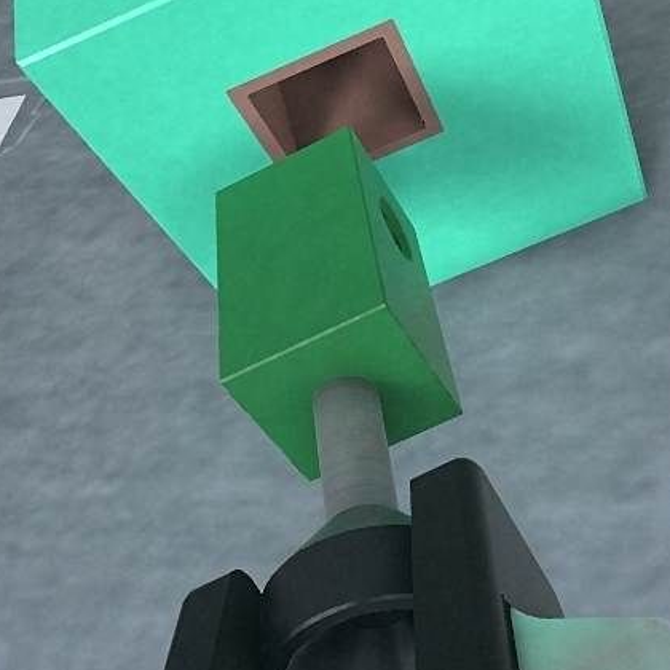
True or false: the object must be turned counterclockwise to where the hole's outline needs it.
False
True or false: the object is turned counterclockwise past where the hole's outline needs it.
True
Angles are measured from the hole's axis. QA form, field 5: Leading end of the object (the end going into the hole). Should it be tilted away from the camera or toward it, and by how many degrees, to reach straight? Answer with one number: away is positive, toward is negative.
-13°
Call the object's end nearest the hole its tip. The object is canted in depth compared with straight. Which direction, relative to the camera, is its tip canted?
Away from the camera
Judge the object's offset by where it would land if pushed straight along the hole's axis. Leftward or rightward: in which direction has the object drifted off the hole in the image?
Leftward
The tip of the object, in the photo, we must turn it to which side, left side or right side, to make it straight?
left
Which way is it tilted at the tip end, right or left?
right
